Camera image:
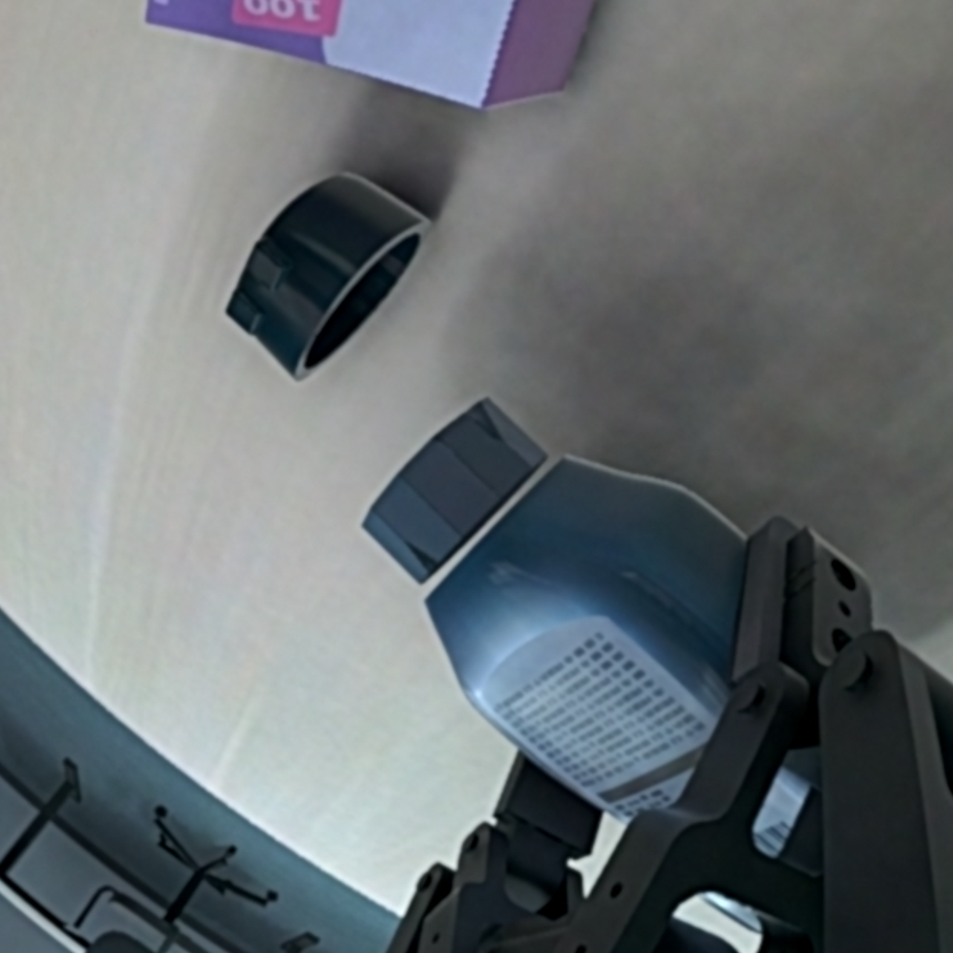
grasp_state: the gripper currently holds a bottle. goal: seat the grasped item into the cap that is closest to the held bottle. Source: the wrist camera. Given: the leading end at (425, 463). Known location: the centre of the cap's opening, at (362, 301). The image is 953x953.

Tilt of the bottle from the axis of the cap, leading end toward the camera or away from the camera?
away
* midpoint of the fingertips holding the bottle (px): (679, 644)
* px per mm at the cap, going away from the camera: 1.0
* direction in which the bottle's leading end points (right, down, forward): [-0.72, -0.70, 0.04]
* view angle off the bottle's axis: 81 deg
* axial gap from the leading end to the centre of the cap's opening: 30.1 mm
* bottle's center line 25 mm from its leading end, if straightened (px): (524, 544)
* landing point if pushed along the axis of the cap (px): (309, 363)
